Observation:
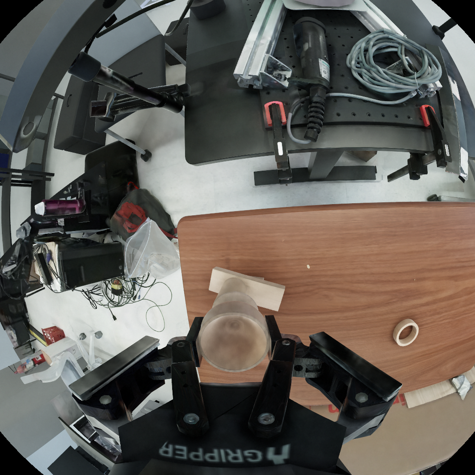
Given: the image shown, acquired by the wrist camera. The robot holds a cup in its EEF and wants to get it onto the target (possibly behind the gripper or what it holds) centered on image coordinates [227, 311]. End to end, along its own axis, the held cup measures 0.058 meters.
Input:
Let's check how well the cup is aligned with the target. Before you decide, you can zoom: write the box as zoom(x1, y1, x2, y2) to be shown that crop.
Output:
zoom(160, 270, 280, 390)
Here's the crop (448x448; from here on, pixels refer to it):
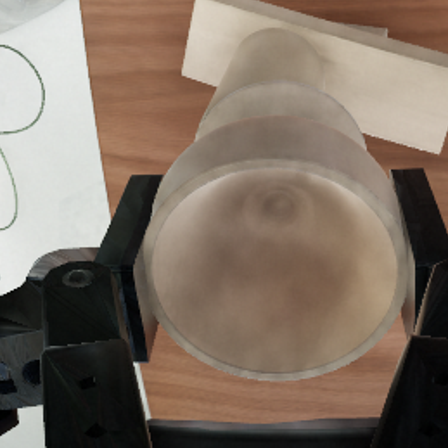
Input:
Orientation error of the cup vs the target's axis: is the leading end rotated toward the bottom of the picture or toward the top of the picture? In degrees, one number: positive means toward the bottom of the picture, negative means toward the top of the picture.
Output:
4
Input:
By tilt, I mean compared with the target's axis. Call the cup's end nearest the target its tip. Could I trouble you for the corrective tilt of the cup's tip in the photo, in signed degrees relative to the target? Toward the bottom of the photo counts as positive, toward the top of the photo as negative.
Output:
-4°
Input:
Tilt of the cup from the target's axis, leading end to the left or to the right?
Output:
left
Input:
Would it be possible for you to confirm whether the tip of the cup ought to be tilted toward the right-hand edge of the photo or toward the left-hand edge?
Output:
It ought to be tilted toward the right-hand edge.
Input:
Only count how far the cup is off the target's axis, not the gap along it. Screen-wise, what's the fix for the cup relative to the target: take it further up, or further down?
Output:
Take it further down on the screen.
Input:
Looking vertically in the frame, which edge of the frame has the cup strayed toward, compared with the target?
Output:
The top edge
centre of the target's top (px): [252, 155]
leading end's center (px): [280, 159]
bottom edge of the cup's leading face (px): [280, 235]
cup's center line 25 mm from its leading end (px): [277, 202]
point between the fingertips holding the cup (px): [277, 209]
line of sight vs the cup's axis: 21 degrees
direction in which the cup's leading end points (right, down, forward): [0.01, -0.02, 1.00]
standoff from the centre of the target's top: 5.6 mm
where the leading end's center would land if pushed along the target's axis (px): [286, 150]
